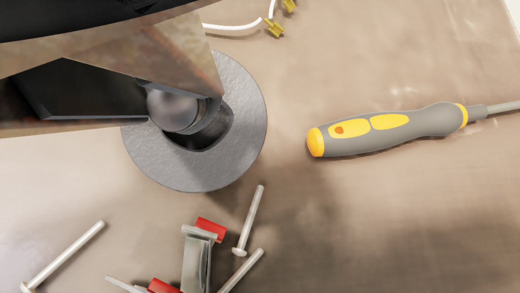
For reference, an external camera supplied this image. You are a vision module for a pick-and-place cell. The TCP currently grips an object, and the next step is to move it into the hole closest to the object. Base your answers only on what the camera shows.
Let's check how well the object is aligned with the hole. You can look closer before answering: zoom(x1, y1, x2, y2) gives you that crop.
zoom(70, 0, 270, 200)
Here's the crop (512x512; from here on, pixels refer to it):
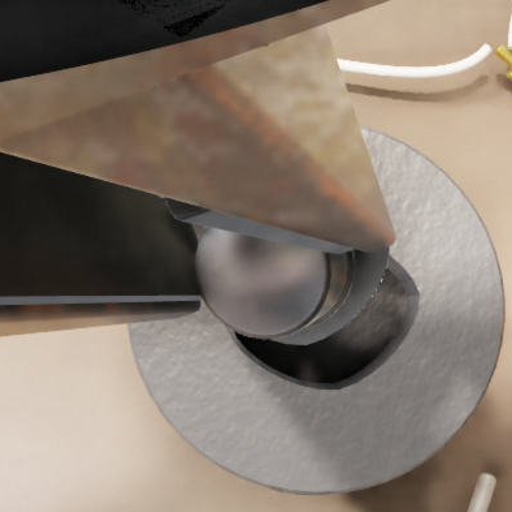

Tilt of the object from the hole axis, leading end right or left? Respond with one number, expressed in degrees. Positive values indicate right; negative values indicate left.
15

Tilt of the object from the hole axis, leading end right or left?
Right

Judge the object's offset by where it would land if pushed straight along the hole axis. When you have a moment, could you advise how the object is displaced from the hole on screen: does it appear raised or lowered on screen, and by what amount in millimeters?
Raised, 5.8 mm

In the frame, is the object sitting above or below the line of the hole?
Above

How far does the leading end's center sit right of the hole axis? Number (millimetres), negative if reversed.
-4.2

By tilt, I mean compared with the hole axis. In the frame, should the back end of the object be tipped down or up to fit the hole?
up

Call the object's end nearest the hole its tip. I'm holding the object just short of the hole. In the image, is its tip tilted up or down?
Up
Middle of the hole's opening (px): (324, 309)
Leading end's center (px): (292, 262)
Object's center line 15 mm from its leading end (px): (258, 271)
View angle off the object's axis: 15°
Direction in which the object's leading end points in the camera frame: [0.04, -0.19, 0.98]

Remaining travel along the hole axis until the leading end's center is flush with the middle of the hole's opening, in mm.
Hard to tell from nearly end-on: roughly 0 to 13 mm. A side view would help.
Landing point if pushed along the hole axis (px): (292, 266)
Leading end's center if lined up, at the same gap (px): (326, 308)
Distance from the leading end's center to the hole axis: 7.1 mm
